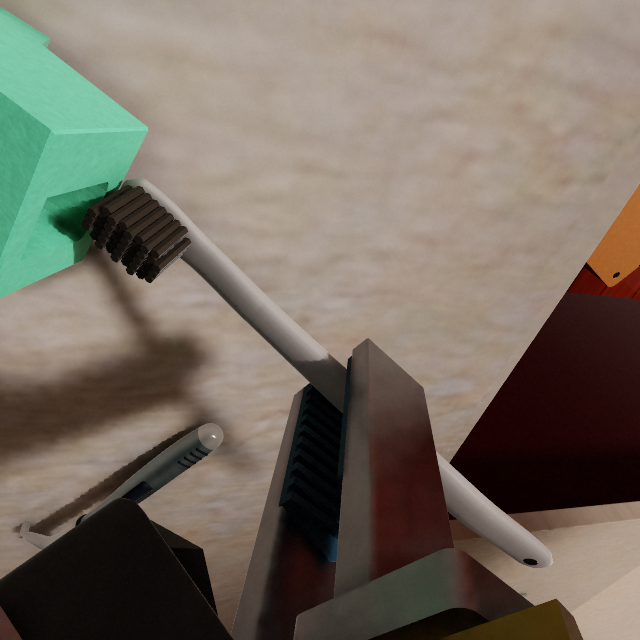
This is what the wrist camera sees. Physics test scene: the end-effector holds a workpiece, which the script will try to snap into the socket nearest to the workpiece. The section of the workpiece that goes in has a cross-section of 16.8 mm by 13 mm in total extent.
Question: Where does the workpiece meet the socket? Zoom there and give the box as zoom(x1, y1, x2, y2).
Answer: zoom(0, 130, 370, 500)
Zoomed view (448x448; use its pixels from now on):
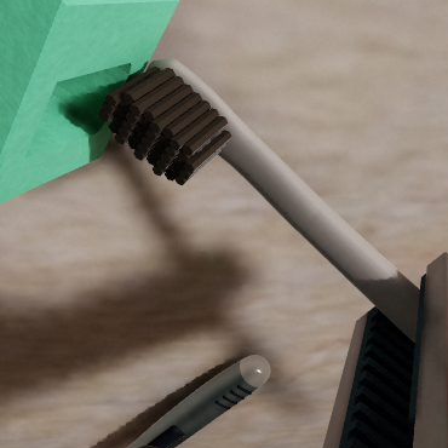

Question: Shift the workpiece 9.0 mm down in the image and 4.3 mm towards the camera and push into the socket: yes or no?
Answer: No. Swing the workpiece's tail end 5° up in the image and 6° towards the camera, pivoting on its leading end. Turn it 19° clockwise, as seen from its tail end. Then make that move, and push it straight in.

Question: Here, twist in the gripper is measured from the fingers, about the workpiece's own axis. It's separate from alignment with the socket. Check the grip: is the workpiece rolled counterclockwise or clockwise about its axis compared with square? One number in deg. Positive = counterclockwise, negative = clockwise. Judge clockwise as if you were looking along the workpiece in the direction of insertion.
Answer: 17

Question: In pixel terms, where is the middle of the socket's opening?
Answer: x=82, y=108

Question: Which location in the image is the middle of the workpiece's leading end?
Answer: x=127, y=80

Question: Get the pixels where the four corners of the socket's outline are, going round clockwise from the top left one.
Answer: x=58, y=78, x=135, y=61, x=101, y=131, x=22, y=161

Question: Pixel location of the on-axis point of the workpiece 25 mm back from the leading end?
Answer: x=229, y=170

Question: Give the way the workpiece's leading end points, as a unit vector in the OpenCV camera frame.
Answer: [-0.71, -0.66, -0.23]

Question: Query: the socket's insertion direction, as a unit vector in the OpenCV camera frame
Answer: [-0.79, -0.60, -0.14]

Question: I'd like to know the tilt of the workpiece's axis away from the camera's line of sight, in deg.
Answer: 75

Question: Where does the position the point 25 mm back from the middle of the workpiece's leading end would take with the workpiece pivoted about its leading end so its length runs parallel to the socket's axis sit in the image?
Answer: x=235, y=160

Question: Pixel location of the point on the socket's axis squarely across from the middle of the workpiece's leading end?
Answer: x=88, y=112

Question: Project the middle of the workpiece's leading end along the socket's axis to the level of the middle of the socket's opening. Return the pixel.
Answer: x=122, y=76
